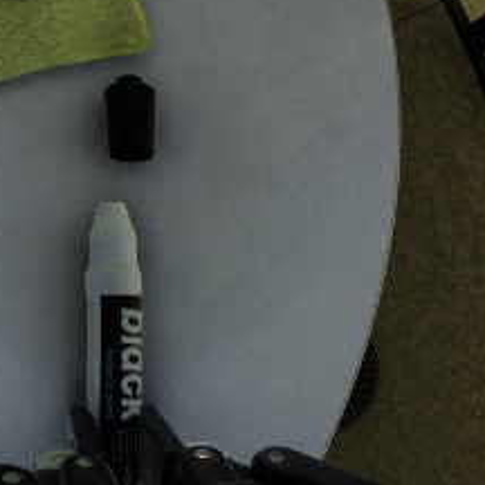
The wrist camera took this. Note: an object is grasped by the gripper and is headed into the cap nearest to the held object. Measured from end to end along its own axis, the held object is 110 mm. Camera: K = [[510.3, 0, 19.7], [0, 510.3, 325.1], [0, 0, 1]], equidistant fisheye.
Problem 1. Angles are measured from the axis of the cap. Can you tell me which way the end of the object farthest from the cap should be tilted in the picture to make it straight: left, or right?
Left
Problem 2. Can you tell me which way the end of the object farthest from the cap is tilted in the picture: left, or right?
Right
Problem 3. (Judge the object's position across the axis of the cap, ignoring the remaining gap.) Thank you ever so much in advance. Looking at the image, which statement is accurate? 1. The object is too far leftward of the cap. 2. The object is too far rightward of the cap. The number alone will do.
1
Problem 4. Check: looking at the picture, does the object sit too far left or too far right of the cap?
Too far left
